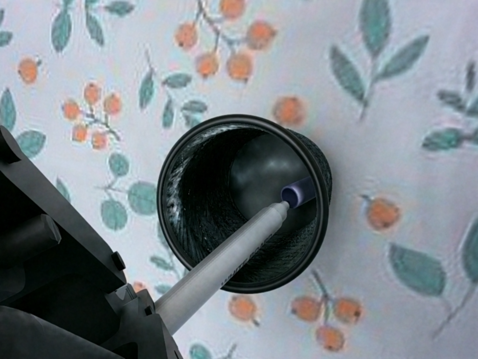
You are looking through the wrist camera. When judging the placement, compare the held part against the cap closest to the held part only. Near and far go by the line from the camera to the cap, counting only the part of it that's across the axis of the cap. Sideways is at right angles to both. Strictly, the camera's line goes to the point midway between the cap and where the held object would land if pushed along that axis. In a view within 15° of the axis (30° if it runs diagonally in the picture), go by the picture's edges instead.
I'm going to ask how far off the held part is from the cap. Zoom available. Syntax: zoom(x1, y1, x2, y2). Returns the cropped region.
zoom(230, 150, 330, 250)
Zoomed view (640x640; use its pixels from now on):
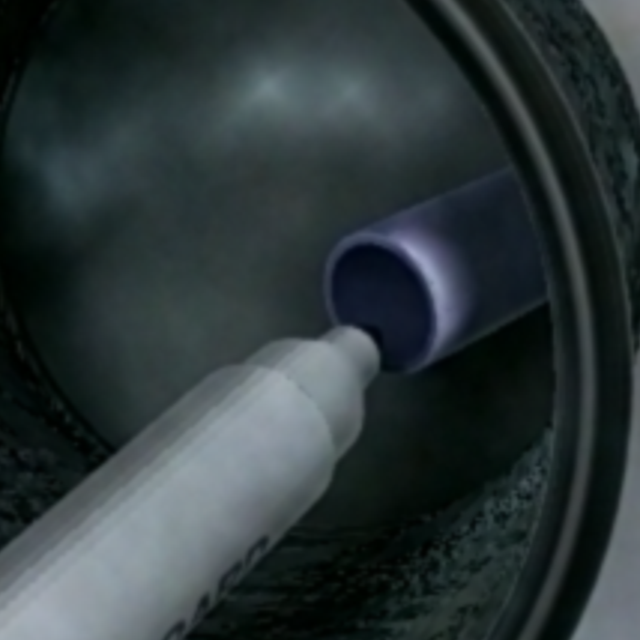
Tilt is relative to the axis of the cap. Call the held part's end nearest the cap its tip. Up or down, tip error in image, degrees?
Up 9°
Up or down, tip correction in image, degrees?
Down 9°
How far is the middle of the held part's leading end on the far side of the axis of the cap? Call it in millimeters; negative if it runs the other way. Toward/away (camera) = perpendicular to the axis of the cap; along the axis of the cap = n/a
-0.6
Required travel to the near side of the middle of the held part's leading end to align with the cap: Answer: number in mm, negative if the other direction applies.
-0.6
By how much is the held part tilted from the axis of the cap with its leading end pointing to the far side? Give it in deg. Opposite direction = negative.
13
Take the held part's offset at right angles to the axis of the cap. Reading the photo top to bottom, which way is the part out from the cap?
Toward the bottom
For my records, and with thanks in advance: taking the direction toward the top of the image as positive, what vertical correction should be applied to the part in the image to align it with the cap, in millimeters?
+2.4 mm
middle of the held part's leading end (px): [375, 332]
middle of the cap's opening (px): [379, 304]
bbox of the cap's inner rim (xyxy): [330, 243, 430, 365]
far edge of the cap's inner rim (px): [339, 324]
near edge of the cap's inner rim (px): [421, 283]
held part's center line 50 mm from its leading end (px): [134, 556]
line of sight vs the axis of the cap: 45 degrees
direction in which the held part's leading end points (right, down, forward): [0.53, -0.33, 0.78]
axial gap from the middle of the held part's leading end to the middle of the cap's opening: 3.0 mm
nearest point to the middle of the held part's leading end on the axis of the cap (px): [361, 313]
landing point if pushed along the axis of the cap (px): [393, 323]
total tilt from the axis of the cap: 16 degrees
